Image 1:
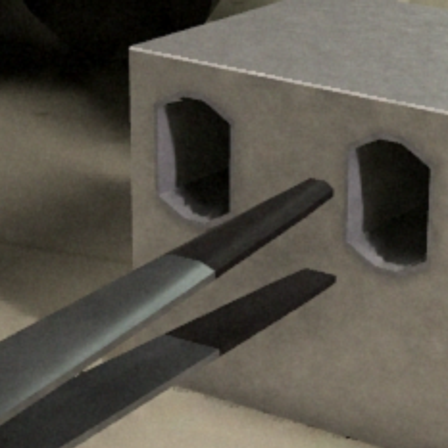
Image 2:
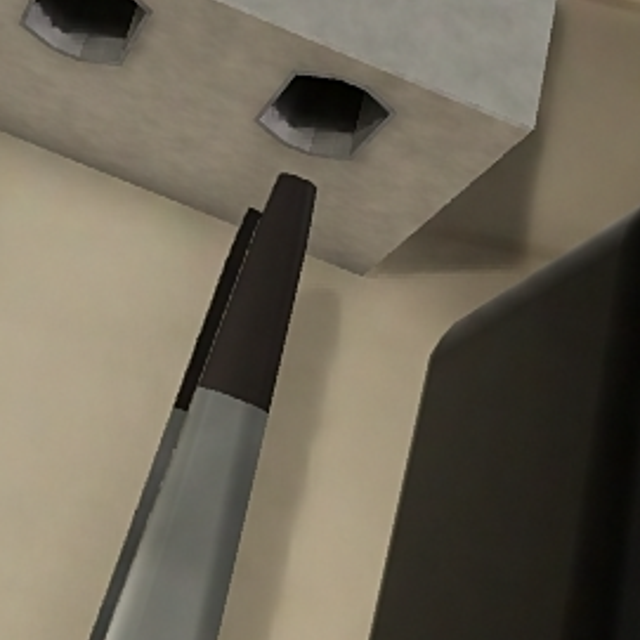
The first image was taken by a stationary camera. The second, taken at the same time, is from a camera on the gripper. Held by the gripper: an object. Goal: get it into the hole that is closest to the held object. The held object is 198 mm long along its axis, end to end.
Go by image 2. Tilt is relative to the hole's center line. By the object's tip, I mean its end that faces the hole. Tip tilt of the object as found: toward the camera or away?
As found, the tip is tilted 3° toward the camera.

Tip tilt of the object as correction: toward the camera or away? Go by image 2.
As correction, the tip should be tilted 3° away from the camera.

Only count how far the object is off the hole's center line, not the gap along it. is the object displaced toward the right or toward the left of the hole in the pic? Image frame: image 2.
toward the left

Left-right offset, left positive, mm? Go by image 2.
2.7 mm
